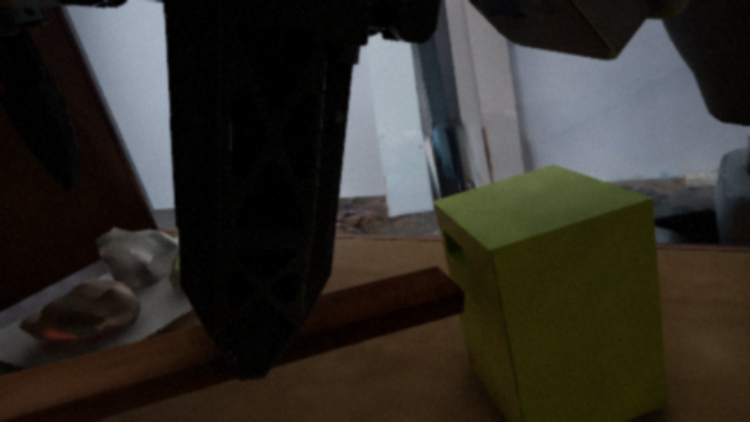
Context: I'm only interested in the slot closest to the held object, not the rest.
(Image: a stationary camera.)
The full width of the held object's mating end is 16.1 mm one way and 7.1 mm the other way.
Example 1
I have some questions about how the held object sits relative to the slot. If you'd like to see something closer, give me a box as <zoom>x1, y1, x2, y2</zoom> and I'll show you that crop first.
<zoom>270, 122, 570, 422</zoom>
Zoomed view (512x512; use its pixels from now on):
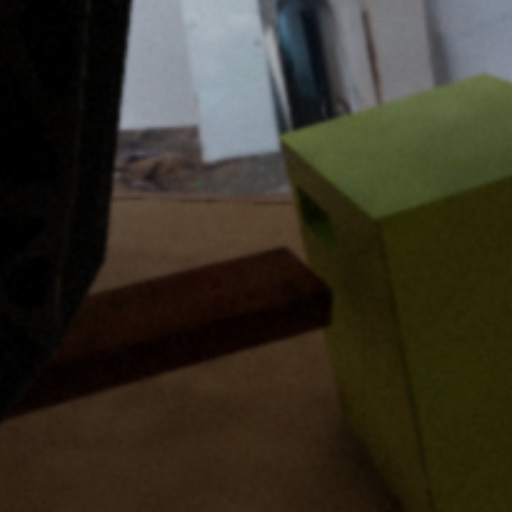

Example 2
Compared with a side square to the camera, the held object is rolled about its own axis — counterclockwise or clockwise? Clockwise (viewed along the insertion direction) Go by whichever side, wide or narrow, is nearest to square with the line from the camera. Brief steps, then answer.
Across its leading end, its midline runs from x=306, y=302 to x=307, y=265
Square to the camera, that would run from x=313, y=305 to x=300, y=263
So it's rolled about 36° clockwise
Final answer: clockwise

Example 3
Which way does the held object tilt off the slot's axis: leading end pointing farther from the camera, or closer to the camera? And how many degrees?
farther, 14°

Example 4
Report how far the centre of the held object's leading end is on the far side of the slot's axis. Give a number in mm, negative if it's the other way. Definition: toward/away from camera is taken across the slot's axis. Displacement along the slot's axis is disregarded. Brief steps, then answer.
Leading end at x=307, y=284, slot at x=316, y=219
Gap along the axis ≈ 5.0 mm
Pushed straight in, it lands at x=335, y=275
Its miss has a component of 0.3 px closer to the camera
Scale that way ≈ 1.39 px/mm
Offset = 0.3 / 1.39 = 0.2 mm
Final answer: -0.2

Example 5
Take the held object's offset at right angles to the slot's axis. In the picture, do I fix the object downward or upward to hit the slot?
Fix it upward in the picture.

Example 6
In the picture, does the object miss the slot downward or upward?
It misses downward in the picture.

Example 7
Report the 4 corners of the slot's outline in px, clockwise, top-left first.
x=295, y=182, x=329, y=215, x=338, y=261, x=304, y=223

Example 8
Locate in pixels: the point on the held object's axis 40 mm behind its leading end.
x=71, y=348

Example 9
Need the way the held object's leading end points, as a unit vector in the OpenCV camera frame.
[0.93, -0.19, 0.33]

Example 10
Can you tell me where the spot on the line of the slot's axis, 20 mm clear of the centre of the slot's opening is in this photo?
x=202, y=255

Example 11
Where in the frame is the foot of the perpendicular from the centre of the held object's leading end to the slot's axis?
x=287, y=228

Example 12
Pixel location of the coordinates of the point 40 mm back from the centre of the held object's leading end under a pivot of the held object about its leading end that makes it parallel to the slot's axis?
x=72, y=360
